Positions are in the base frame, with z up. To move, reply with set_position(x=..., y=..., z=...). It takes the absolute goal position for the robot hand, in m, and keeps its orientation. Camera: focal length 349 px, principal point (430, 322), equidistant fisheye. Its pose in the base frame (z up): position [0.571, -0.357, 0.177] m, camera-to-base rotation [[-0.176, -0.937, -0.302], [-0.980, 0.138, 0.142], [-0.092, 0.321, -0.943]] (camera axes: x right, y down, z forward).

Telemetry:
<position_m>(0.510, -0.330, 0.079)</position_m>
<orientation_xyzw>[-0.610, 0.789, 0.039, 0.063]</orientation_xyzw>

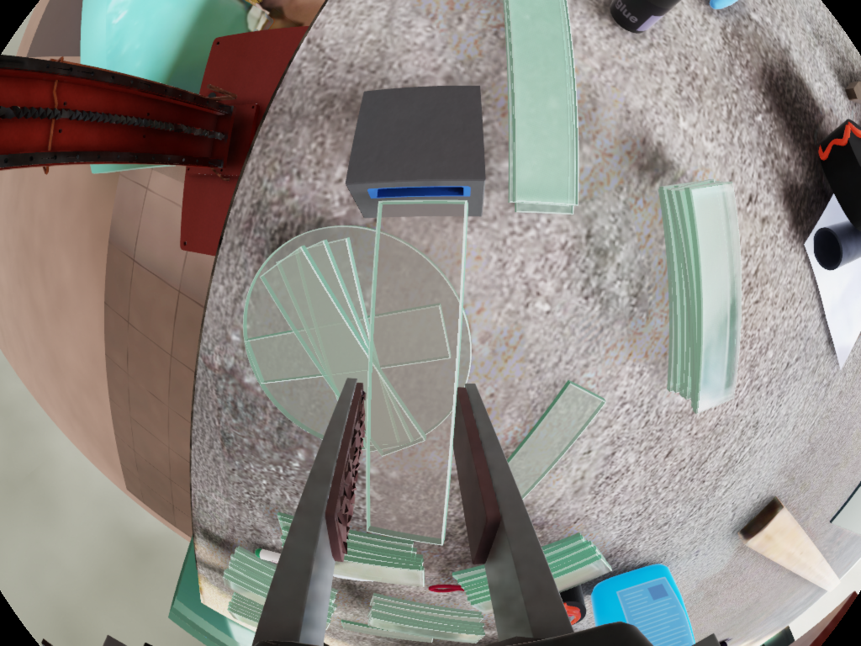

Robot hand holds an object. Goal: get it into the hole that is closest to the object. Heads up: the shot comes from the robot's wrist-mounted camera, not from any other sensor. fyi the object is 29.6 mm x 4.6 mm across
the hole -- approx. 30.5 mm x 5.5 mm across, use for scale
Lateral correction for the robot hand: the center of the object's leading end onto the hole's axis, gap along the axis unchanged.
set_position(x=0.509, y=-0.328, z=0.078)

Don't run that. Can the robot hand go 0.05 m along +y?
set_position(x=0.510, y=-0.280, z=0.079)
